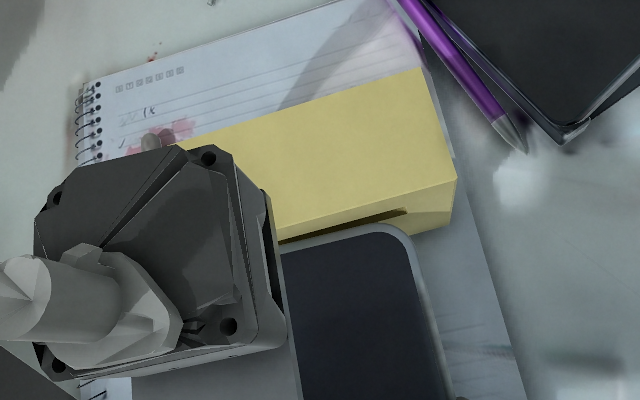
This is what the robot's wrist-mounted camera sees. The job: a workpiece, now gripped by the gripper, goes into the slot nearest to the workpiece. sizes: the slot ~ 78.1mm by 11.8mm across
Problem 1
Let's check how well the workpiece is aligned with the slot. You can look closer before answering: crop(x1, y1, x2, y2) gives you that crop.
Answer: crop(120, 40, 480, 400)
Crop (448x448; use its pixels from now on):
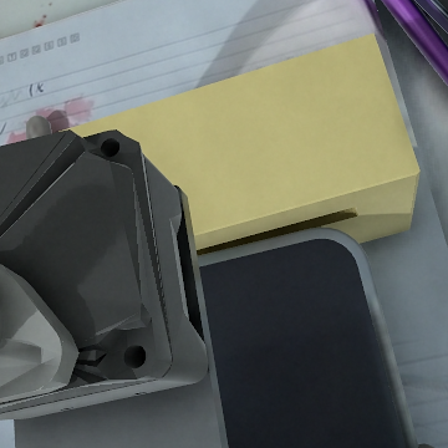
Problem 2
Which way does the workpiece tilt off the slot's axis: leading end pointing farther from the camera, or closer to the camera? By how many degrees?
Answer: Closer, 4 deg
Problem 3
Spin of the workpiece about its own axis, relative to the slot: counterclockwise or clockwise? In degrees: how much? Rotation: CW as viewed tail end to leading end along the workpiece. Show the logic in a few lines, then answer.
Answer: Across its leading end, its midline runs from [149, 270] to [330, 225]
Matched to the slot, that would run from [150, 270] to [330, 225]
So it's rolled about 1° clockwise
=> Clockwise, 1 deg
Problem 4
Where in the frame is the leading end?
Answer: [238, 248]
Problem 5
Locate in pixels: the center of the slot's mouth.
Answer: [238, 243]
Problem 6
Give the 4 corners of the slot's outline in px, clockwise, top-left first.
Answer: [118, 271], [356, 206], [358, 216], [133, 276]
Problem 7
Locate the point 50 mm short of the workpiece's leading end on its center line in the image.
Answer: [272, 410]
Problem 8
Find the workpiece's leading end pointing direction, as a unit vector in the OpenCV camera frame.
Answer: [-0.21, -0.94, 0.26]
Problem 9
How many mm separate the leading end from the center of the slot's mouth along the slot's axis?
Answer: 1.6 mm
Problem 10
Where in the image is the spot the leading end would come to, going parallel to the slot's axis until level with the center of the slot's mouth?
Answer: [237, 243]
